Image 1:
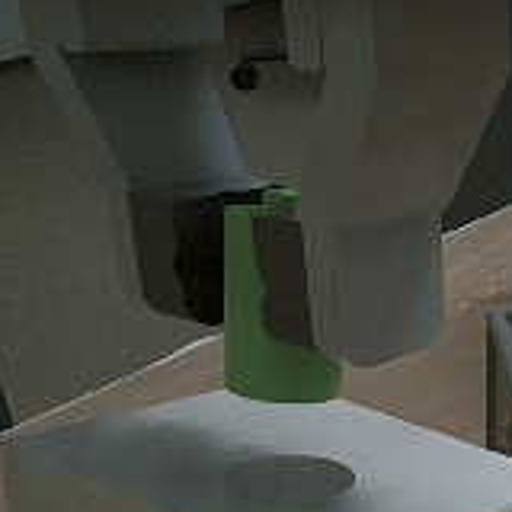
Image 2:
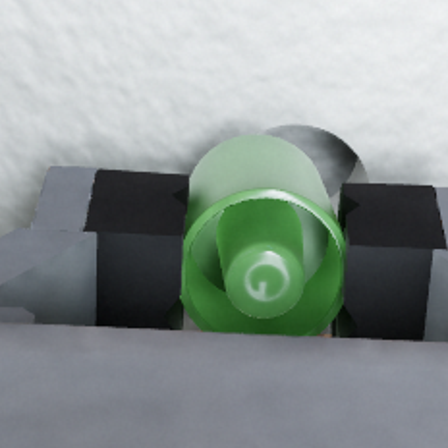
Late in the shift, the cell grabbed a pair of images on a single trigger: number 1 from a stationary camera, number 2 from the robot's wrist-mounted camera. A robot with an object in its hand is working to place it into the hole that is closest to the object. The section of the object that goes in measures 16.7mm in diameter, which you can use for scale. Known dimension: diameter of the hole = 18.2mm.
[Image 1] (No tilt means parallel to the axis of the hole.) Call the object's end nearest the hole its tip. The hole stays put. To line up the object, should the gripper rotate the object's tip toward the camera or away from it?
Rotate the tip 3° away from the camera.

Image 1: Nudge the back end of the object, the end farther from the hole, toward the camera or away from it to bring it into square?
Toward the camera

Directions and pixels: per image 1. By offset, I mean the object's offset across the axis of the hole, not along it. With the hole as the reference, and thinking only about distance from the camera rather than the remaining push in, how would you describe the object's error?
Further from the camera than the target

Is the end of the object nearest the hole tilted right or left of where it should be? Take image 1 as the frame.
left
